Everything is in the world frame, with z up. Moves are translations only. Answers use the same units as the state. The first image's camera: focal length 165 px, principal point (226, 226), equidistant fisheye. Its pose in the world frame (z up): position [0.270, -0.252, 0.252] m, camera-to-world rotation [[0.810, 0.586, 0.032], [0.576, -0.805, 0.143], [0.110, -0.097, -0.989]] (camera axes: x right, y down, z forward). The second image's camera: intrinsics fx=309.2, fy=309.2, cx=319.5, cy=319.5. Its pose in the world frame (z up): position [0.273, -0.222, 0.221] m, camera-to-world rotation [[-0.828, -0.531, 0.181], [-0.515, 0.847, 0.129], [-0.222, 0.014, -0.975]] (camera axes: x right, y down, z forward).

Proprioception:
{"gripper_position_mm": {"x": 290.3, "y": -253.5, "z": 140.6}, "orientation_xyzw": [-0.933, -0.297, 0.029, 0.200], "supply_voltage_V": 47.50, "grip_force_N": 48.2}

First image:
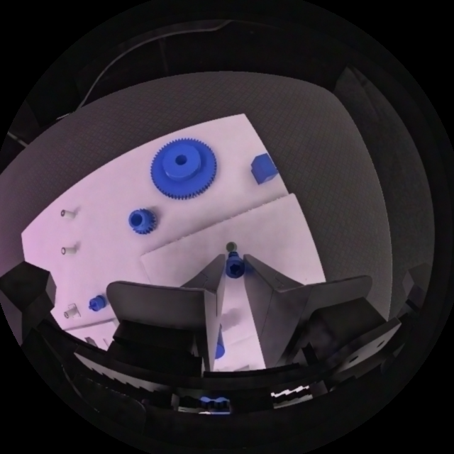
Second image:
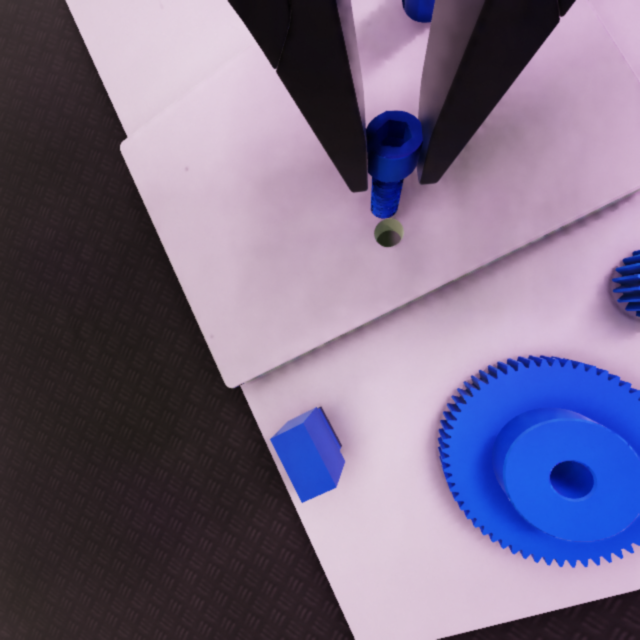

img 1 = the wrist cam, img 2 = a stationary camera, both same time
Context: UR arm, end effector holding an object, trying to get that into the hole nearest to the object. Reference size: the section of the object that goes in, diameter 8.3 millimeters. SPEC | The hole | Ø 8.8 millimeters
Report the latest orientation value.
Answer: [-0.933, -0.297, 0.029, 0.200]
